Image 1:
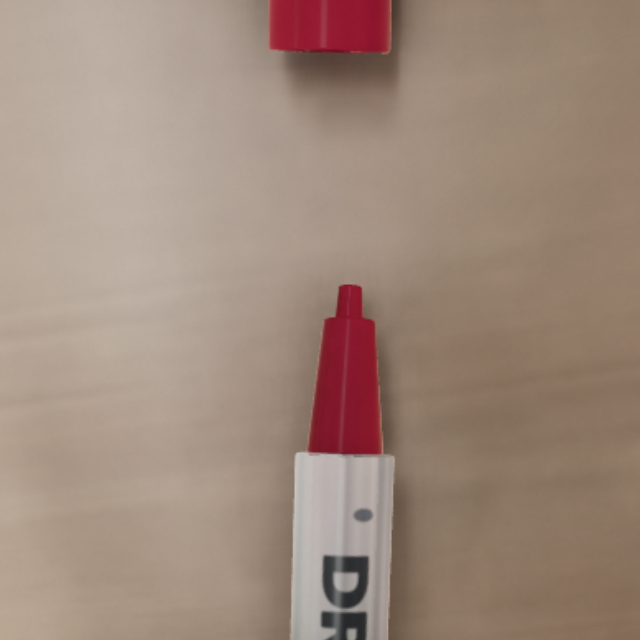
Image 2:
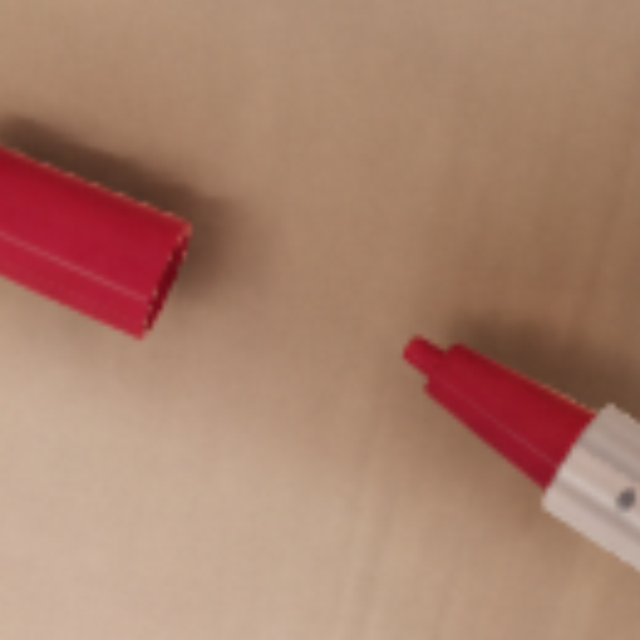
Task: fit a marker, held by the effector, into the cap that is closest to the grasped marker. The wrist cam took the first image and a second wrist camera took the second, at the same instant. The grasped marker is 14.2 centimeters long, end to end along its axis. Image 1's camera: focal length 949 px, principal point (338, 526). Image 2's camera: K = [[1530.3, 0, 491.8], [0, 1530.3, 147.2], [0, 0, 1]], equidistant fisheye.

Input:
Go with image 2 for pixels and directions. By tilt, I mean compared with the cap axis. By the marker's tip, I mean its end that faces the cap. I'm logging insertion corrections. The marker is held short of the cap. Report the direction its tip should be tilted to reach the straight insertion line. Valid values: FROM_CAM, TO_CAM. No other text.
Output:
TO_CAM

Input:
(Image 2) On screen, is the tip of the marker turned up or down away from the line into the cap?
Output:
up

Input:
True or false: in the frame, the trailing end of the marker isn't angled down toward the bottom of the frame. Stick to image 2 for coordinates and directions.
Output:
False
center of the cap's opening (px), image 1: (329, 51)
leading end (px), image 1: (350, 286)
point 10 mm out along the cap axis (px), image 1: (328, 131)
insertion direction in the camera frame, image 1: [0.02, -0.90, -0.44]
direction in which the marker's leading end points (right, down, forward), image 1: [0.03, -1.00, -0.09]
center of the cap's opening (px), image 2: (166, 281)
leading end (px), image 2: (409, 346)
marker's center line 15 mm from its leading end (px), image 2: (506, 409)
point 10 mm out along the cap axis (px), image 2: (238, 311)
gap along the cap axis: 32.1 mm
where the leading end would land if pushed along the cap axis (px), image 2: (178, 251)
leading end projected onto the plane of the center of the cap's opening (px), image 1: (356, 52)
